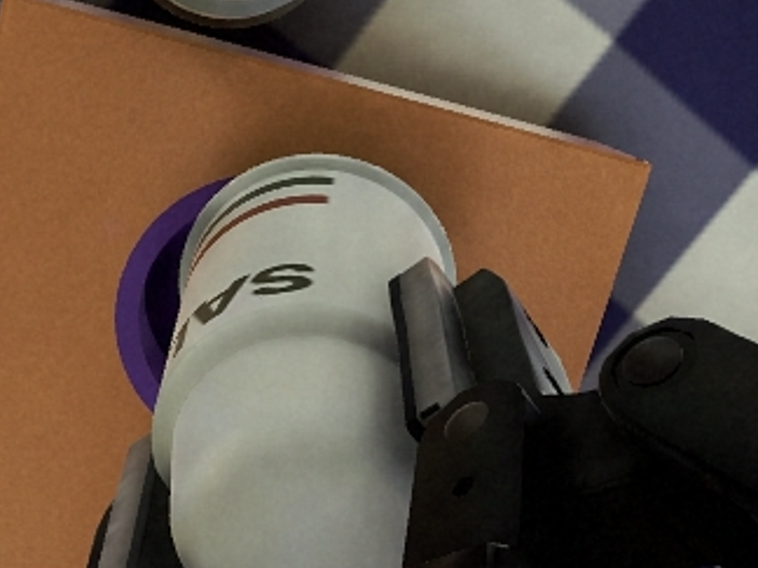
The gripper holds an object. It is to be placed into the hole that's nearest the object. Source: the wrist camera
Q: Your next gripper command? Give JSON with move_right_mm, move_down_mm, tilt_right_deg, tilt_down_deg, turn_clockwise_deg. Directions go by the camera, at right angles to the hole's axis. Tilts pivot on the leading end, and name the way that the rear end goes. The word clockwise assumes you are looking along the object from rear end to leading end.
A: {"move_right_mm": -7.9, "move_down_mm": 12.2, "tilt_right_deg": 7, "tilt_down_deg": -9, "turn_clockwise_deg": 0}
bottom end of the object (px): (318, 282)
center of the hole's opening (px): (266, 320)
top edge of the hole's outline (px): (264, 196)
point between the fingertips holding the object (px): (317, 390)
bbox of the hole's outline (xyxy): [138, 196, 391, 438]
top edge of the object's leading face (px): (316, 151)
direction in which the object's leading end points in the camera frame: [0.00, -0.40, 0.92]
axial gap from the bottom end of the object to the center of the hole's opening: 20.7 mm
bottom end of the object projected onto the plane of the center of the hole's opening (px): (308, 254)
